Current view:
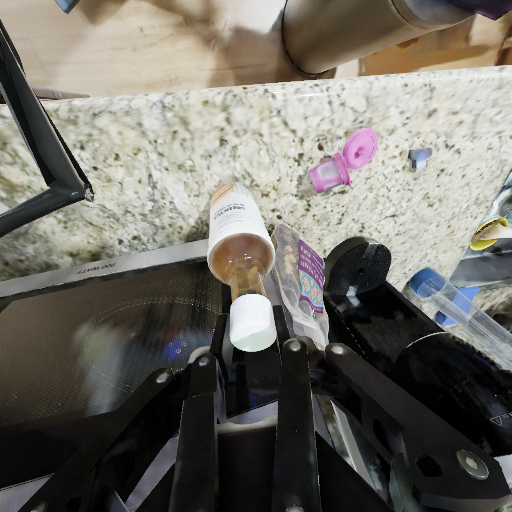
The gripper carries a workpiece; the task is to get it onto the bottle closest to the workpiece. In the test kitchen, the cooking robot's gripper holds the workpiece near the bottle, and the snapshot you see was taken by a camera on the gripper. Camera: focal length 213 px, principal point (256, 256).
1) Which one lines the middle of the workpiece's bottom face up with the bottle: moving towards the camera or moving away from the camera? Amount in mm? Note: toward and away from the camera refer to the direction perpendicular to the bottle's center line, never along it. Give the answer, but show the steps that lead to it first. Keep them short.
Leading end at (251, 309), bottle at (250, 301)
Gap along the axis ≈ 3.9 mm
Pushed straight on, it lands at (250, 305)
Its miss has a component of 3.8 px away from the camera
Scale that way ≈ 0.96 px/mm
Offset = 3.8 / 0.96 = 4.0 mm
Final answer: towards, 4.0 mm

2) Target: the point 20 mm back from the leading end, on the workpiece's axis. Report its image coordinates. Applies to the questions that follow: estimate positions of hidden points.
(252, 333)

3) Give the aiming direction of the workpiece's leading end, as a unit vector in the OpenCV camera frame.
[-0.06, -0.56, 0.82]
